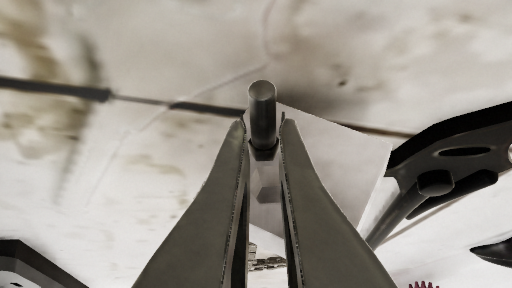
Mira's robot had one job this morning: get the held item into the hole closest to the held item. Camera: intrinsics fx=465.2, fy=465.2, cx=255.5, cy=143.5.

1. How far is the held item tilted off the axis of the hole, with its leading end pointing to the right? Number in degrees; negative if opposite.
-6.0
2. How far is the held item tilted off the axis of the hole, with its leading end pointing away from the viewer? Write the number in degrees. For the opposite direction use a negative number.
-6.1
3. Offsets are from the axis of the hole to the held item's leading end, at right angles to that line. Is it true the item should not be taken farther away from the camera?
Yes
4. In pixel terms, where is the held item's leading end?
[264, 150]
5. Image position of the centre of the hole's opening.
[270, 184]
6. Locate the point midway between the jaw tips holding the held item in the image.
[262, 131]
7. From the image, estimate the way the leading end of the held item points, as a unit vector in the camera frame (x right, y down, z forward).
[0.04, 0.59, 0.81]
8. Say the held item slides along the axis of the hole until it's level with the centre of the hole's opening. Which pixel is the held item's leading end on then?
[268, 169]
